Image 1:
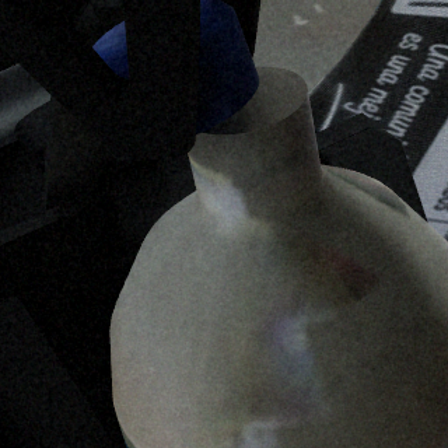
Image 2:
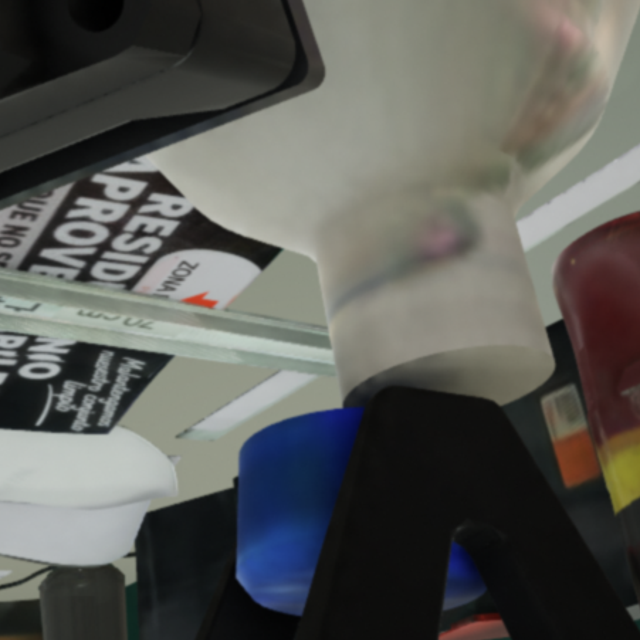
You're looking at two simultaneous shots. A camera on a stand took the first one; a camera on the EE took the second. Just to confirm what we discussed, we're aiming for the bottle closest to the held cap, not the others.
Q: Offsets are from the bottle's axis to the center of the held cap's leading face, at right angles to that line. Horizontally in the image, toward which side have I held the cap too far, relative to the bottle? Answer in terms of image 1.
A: The left.
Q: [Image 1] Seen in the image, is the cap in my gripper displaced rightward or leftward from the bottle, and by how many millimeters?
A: Leftward, 10.4 mm
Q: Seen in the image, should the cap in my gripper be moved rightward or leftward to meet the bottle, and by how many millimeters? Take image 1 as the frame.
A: Rightward, 10.4 mm
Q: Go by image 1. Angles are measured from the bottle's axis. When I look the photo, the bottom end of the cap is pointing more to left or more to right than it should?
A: right
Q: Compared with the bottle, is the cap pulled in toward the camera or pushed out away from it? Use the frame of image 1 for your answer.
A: Pulled in
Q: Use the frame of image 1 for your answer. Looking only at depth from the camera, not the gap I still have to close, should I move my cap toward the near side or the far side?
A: Toward the far side.
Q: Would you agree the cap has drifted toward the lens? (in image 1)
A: Yes
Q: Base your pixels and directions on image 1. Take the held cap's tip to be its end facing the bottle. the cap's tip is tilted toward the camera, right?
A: yes
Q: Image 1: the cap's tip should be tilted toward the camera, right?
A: no
